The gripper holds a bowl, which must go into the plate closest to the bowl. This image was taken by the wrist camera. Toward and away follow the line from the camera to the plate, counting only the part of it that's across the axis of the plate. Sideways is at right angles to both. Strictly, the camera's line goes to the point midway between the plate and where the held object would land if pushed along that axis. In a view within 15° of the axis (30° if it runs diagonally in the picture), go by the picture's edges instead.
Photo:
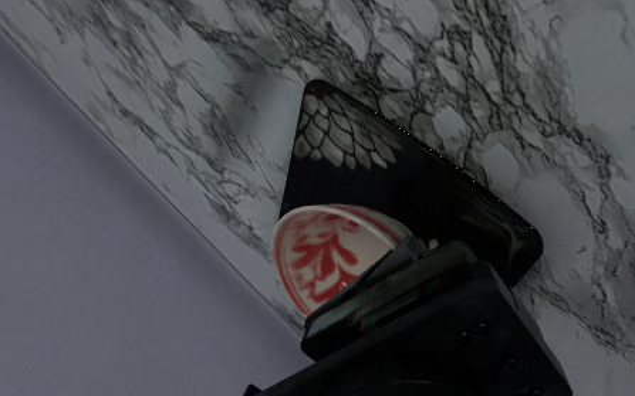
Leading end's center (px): (390, 244)
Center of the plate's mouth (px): (379, 251)
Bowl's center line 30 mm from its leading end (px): (368, 267)
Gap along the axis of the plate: 4 mm
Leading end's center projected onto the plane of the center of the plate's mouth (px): (393, 242)
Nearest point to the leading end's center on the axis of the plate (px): (376, 254)
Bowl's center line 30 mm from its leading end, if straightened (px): (367, 265)
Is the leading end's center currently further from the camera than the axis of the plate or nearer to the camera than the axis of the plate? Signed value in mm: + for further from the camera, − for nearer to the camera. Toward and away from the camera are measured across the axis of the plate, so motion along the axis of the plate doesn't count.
-18
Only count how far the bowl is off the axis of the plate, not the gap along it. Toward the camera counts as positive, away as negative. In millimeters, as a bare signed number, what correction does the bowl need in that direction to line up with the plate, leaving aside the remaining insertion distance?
-18
